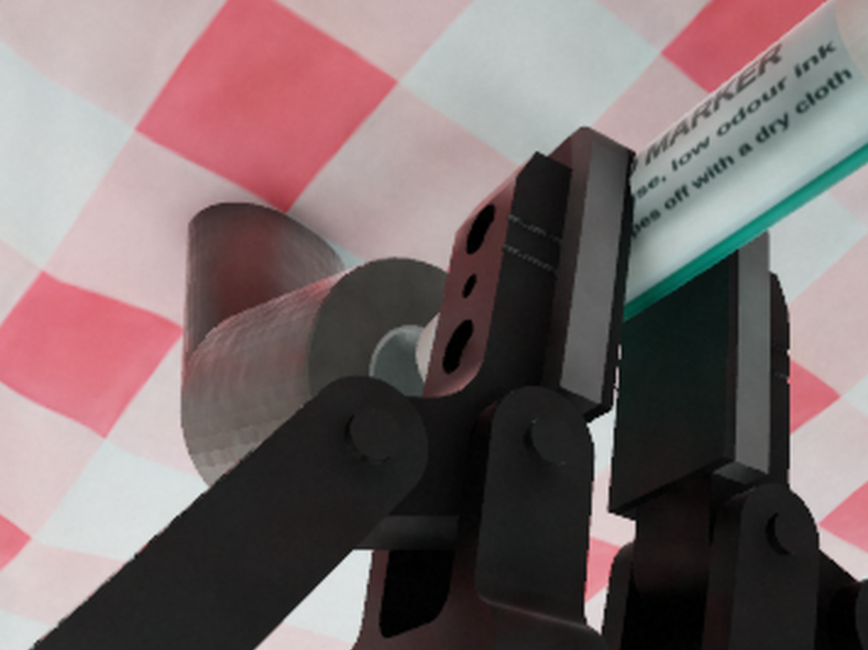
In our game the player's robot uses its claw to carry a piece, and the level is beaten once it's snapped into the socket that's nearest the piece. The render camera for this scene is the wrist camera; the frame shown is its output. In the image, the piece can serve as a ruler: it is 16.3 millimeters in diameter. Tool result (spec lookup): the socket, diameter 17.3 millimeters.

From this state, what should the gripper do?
Swing the piece's rear end 12 deg down in the image and 5 deg farther from the camera, pivoting on its leading end. Move the piece 1.0 mm down in the image and 4.3 mm farther from the camera. Then push it straight in.
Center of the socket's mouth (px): [416, 381]
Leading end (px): [457, 364]
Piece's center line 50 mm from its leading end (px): [655, 223]
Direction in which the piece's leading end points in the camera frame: [-0.49, 0.40, 0.77]
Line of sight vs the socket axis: 37 deg
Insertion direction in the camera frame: [-0.62, 0.21, 0.75]
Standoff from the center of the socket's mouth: 16.7 mm
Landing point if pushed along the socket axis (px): [395, 380]
